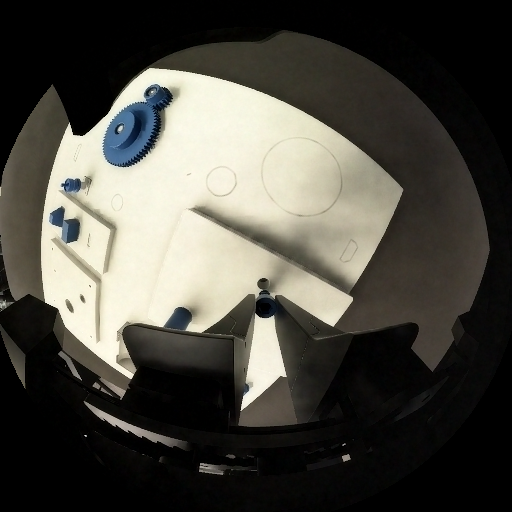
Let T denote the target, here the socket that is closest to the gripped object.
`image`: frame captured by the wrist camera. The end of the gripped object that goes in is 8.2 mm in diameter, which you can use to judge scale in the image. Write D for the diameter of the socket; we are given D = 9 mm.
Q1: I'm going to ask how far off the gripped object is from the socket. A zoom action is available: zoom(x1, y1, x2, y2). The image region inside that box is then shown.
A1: zoom(200, 260, 300, 360)
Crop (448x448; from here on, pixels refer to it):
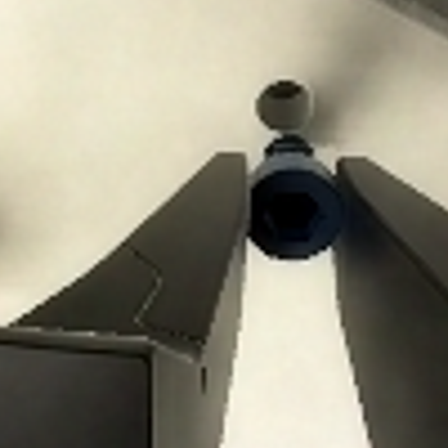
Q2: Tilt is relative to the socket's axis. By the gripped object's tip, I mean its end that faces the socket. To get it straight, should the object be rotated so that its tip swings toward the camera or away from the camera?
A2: Toward the camera
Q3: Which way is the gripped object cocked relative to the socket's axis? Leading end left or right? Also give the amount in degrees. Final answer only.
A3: 0°
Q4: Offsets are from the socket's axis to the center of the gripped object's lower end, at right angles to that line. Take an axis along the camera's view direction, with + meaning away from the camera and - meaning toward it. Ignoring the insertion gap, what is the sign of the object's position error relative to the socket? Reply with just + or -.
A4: +
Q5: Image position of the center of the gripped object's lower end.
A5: (288, 158)
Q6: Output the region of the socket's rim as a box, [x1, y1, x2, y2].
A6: [256, 81, 312, 132]
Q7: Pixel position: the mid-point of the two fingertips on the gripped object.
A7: (278, 191)
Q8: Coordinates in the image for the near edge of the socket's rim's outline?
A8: (282, 81)
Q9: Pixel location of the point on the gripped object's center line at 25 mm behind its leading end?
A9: (292, 208)
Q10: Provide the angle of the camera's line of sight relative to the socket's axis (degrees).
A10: 23°
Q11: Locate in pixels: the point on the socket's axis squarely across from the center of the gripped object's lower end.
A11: (285, 120)
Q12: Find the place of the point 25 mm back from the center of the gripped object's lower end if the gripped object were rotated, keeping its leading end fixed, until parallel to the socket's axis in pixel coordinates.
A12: (295, 242)
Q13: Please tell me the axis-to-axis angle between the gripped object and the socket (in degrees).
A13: 11°
